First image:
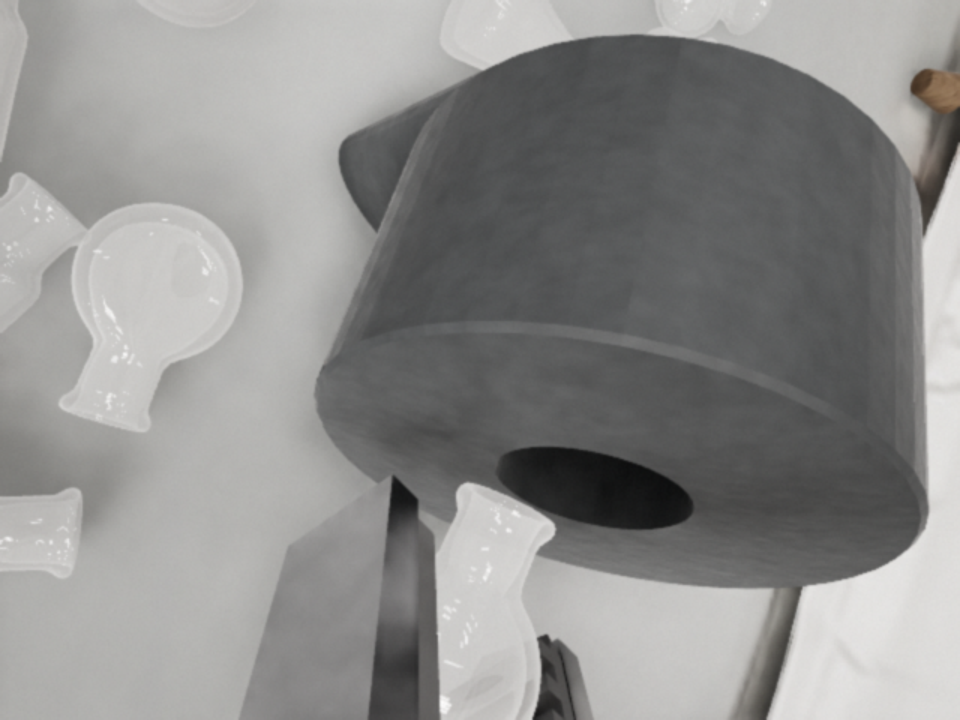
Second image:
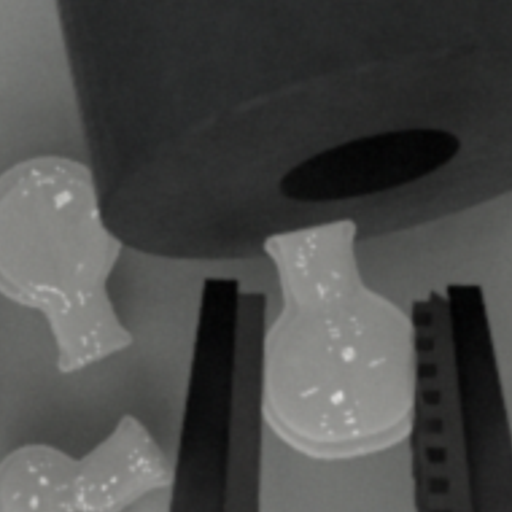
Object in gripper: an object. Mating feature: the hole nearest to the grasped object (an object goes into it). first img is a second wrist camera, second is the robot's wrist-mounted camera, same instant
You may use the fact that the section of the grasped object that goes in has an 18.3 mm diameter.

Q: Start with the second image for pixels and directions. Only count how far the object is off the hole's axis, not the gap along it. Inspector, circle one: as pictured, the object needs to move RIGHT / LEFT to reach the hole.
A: Right
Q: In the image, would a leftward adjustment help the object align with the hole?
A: No
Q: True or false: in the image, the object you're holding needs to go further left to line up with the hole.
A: False
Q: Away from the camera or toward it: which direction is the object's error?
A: Away from the camera.
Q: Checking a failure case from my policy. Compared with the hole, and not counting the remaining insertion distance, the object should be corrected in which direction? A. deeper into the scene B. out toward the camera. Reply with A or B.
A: B
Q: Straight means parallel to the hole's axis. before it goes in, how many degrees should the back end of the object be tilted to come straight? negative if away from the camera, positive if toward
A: +15°
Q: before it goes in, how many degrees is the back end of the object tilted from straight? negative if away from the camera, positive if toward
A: -15°
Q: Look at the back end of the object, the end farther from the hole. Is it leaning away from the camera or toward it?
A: Away
